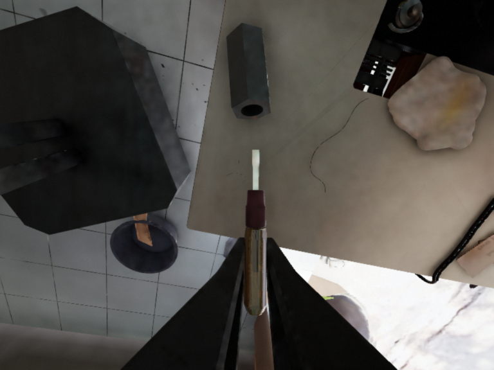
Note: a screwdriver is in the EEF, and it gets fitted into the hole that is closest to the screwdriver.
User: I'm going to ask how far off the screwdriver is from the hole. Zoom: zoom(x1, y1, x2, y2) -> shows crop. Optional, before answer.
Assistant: zoom(160, 50, 310, 200)
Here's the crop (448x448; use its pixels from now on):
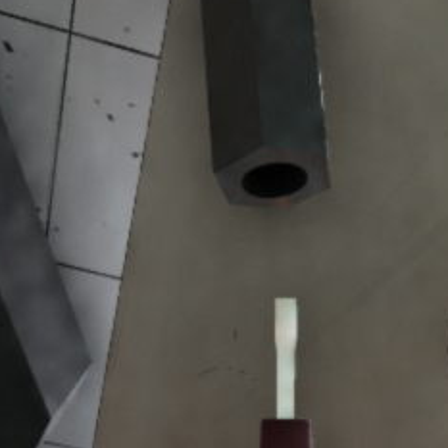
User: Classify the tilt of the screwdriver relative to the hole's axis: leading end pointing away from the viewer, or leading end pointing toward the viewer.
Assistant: Toward
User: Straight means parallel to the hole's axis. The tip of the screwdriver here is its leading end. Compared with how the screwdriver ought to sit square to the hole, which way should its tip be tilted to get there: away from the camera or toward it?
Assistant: Away from the camera
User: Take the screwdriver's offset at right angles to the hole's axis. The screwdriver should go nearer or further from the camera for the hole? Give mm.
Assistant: Nearer, 4 mm.
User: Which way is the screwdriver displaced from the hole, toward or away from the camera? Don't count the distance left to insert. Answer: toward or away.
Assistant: away
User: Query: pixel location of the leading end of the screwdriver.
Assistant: x=285, y=298
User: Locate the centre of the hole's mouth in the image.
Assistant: x=274, y=181
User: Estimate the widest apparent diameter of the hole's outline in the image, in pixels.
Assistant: 67 px
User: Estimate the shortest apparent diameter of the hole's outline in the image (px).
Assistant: 35 px
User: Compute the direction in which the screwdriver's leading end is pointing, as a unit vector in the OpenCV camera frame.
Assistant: [0.00, -1.00, 0.03]
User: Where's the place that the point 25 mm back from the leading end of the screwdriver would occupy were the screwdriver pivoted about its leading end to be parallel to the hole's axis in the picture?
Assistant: x=297, y=433
